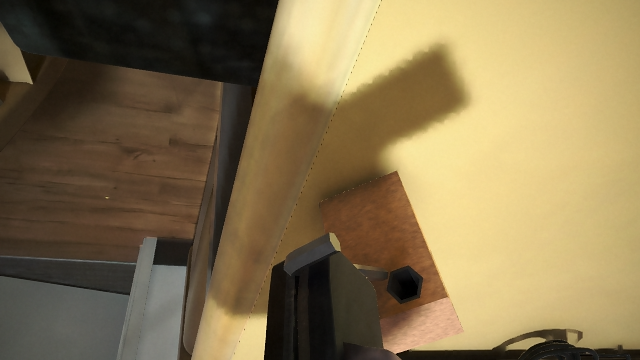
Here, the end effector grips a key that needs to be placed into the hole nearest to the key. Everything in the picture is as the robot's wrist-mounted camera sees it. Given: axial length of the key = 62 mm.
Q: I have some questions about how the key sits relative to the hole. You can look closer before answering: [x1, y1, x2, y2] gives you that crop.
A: [340, 210, 470, 340]
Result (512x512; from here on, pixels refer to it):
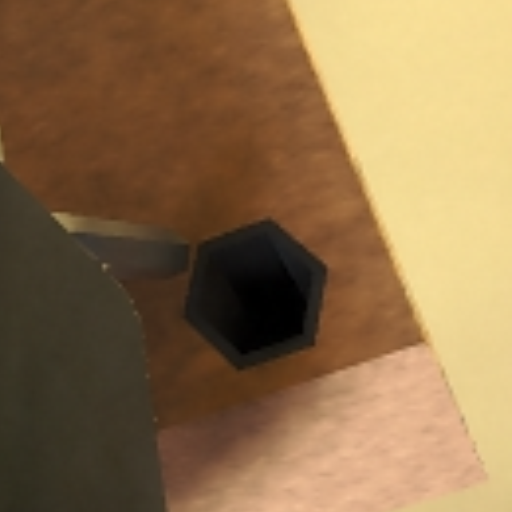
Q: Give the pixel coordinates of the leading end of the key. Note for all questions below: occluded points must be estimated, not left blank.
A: (167, 254)
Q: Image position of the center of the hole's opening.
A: (254, 292)
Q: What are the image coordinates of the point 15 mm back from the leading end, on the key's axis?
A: (103, 248)
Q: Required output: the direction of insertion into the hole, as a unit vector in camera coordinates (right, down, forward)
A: [0.40, 0.59, 0.70]
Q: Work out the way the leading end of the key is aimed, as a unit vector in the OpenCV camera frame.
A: [0.46, 0.23, 0.86]
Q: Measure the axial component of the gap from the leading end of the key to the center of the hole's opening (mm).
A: 1.6 mm
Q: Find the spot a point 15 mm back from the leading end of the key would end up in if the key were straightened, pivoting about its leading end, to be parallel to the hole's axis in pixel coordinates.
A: (111, 172)
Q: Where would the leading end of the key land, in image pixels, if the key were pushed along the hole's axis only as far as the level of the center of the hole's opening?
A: (172, 262)
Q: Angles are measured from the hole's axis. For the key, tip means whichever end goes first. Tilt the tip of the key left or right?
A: Left
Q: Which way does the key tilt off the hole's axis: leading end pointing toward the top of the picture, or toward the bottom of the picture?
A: Up
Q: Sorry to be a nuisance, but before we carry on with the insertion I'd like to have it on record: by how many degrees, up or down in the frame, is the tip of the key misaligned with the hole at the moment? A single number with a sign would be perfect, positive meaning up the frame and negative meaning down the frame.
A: +22.1°
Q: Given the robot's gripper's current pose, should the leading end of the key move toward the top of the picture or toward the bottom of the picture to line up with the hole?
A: Down
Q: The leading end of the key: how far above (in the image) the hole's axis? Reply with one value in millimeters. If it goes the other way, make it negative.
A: 4.0
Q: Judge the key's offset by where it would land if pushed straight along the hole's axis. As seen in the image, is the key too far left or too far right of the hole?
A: Too far left
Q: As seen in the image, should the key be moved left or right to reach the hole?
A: Right
